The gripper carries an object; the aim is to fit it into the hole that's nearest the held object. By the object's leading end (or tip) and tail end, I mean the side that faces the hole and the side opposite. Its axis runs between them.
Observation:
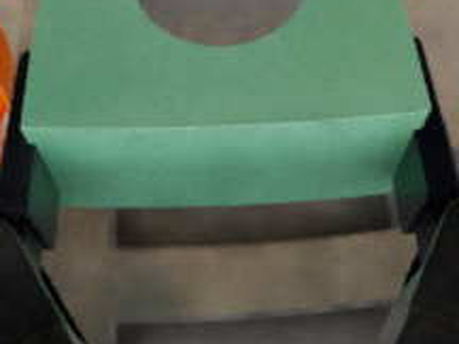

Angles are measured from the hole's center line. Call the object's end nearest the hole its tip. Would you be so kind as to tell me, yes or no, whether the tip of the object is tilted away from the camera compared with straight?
No

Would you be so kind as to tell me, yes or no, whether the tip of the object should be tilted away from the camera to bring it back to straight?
Yes

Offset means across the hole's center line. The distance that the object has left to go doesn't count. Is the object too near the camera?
No

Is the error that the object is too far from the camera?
Yes

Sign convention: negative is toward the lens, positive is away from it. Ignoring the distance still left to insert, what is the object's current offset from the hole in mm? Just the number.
0.9

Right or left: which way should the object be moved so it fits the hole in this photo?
right
